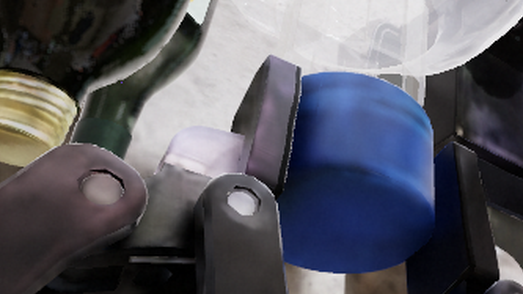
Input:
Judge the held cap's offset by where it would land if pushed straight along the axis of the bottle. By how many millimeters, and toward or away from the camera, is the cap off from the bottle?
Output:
7.8 mm away from the camera.

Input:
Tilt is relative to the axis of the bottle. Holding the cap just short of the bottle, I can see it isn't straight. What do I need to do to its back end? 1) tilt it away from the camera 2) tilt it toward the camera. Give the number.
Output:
1

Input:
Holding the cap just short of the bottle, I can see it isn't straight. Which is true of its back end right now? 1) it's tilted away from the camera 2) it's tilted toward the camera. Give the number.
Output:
2

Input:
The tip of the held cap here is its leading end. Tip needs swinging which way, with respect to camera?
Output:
Toward the camera.
